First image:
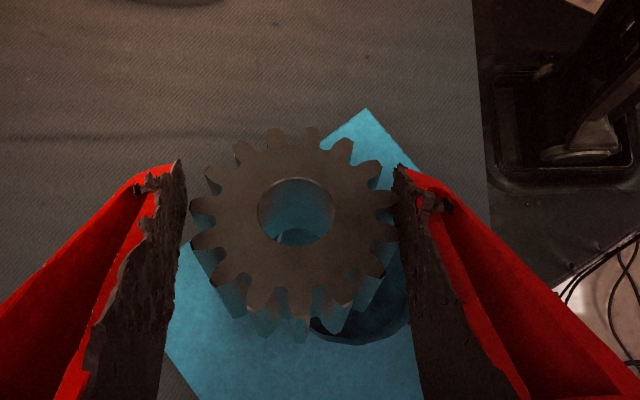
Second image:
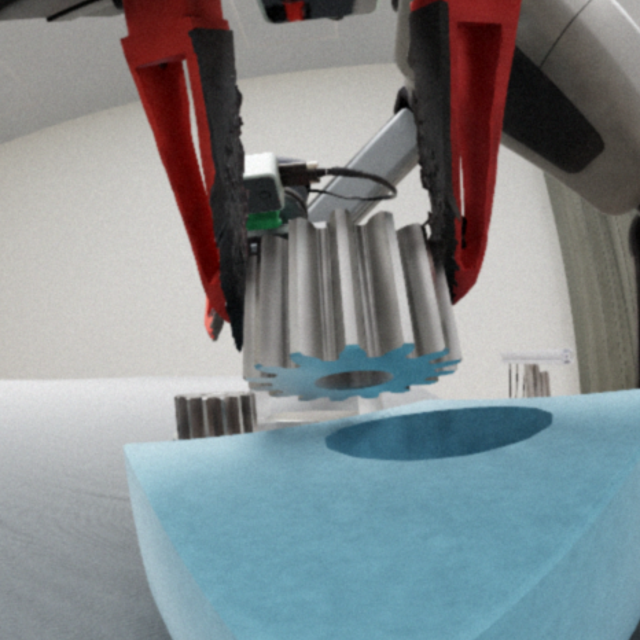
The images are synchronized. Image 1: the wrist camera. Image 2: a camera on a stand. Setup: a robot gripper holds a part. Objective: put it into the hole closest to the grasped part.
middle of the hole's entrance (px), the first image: (352, 262)
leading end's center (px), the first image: (297, 256)
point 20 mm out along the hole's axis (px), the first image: (364, 257)
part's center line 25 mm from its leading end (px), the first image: (296, 211)
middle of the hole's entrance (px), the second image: (438, 428)
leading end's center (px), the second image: (353, 381)
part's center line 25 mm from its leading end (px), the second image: (343, 269)
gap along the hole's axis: 11.0 mm
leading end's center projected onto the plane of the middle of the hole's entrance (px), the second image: (358, 435)
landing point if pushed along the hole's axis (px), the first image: (296, 258)
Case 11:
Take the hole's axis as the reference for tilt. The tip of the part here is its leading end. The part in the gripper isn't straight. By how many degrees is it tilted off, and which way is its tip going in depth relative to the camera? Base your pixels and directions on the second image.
17.0°, tip toward the camera
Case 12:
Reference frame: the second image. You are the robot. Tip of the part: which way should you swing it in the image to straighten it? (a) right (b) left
b
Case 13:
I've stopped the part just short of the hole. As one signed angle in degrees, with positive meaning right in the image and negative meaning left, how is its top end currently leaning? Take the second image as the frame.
-1.8°
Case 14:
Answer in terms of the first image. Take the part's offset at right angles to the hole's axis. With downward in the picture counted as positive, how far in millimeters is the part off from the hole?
-0.9 mm
